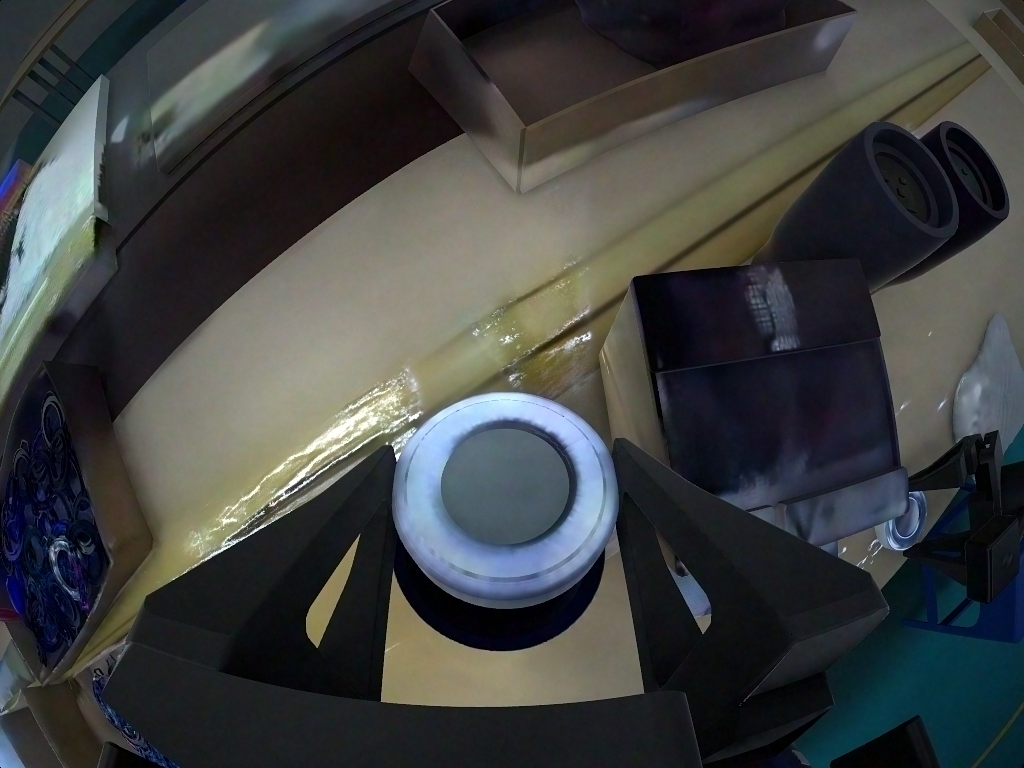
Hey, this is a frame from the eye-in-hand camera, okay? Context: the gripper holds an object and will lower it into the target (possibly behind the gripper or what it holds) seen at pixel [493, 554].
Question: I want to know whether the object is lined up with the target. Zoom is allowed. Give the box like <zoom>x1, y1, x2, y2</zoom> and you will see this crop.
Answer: <zoom>160, 208, 720, 768</zoom>
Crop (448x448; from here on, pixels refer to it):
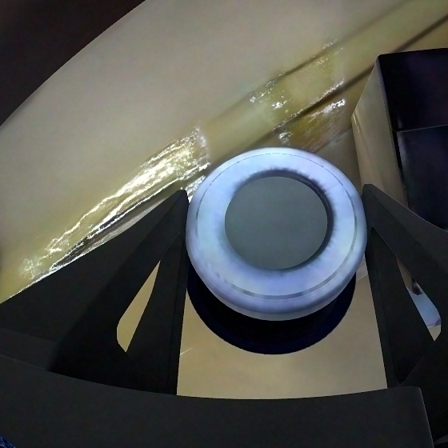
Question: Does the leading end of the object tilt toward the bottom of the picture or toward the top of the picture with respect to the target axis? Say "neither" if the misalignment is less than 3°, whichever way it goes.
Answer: down
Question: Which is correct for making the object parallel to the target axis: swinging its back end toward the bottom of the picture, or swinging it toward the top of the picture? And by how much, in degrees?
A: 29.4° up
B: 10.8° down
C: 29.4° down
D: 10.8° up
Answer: C
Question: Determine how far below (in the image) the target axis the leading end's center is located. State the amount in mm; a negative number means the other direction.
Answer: -20.0
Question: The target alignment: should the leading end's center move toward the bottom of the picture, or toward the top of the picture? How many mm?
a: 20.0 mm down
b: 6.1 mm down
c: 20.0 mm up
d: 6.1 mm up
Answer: a
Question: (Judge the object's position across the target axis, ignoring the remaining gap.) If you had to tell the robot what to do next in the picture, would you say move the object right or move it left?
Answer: I'd say move it left.
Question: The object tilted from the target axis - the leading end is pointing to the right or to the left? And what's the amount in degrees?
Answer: 4.9° left
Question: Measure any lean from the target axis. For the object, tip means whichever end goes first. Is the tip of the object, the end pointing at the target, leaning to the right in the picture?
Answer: No
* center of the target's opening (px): (267, 277)
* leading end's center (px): (276, 237)
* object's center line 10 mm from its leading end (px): (276, 225)
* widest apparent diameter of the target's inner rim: 145 px
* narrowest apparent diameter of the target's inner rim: 137 px
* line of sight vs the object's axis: 22.3°
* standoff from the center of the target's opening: 21.2 mm
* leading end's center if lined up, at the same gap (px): (259, 290)
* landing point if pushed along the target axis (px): (281, 230)
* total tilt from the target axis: 29.9°
